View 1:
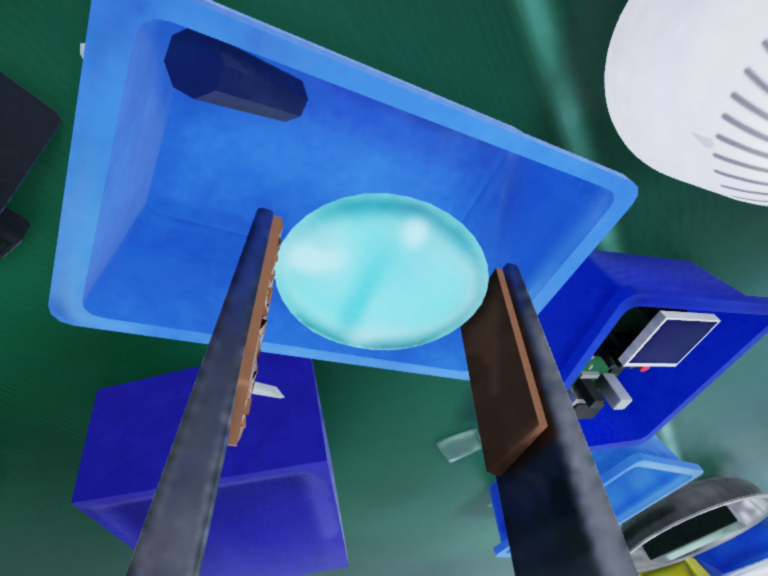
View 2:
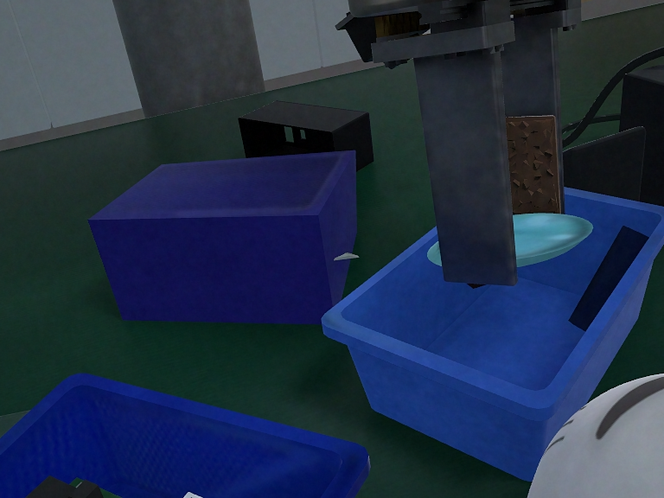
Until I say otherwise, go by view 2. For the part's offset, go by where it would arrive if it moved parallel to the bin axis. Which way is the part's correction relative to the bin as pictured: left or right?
Right

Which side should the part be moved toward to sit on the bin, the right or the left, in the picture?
right

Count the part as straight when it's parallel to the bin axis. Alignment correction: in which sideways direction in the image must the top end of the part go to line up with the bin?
Right

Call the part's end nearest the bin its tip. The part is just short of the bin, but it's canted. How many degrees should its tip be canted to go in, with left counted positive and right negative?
+6°

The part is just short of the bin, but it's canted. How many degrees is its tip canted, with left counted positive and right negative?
-6°

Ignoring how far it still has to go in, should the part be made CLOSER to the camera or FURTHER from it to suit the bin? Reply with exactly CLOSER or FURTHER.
FURTHER

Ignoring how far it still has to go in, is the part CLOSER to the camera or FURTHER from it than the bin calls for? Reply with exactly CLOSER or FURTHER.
CLOSER

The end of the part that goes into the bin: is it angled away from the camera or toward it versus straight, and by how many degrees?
Toward the camera, 11°

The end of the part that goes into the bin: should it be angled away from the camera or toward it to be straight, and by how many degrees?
Away from the camera, 11°
